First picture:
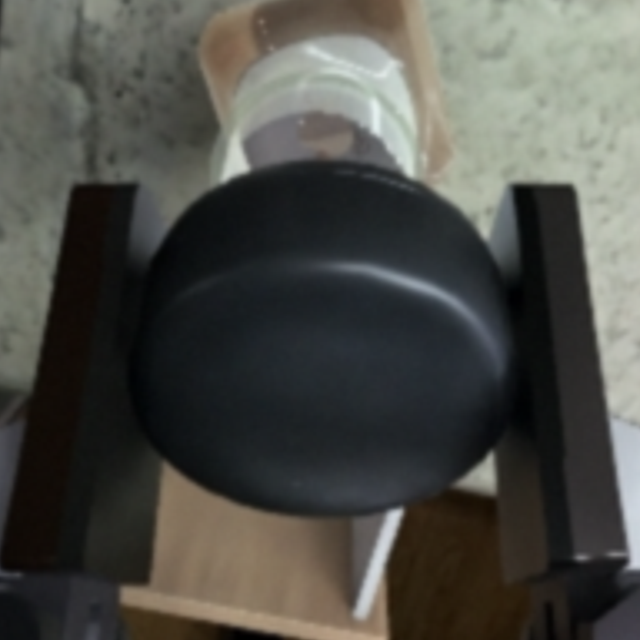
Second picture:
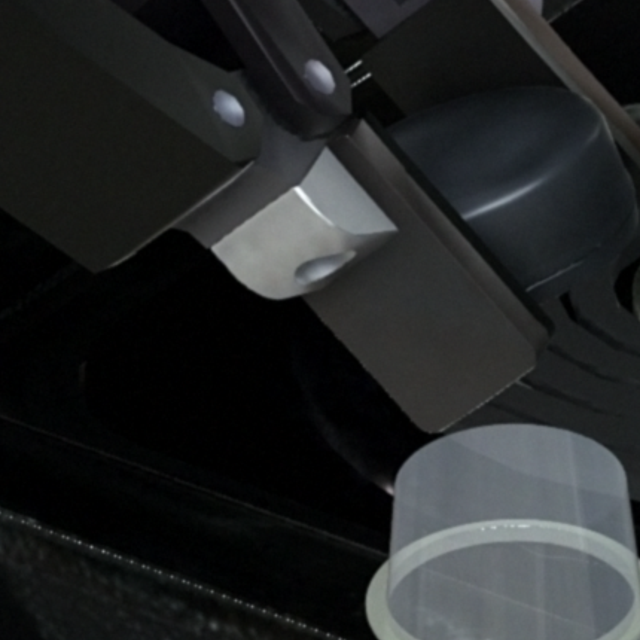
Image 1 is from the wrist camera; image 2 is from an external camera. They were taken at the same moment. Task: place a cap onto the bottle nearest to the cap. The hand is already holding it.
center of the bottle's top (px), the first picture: [314, 208]
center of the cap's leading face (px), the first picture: [327, 304]
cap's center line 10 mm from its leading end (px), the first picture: [324, 369]
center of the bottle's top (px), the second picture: [510, 480]
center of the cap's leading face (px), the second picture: [493, 261]
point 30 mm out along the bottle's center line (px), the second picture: [504, 284]
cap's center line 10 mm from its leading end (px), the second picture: [469, 192]
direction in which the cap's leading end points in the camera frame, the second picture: [0.30, 0.85, 0.43]
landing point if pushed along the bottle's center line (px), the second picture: [501, 491]
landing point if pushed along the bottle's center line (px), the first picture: [333, 210]
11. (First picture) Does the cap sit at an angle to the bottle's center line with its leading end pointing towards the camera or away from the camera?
towards
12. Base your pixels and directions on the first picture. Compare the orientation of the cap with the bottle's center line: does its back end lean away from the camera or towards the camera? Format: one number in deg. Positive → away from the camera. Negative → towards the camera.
+17.2
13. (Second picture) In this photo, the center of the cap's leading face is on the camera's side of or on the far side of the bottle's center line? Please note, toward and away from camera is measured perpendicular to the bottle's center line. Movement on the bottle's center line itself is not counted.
camera's side
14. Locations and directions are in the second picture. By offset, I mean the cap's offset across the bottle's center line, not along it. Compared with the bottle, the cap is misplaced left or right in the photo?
Left
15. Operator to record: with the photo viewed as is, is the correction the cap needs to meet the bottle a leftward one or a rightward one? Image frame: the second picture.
Rightward
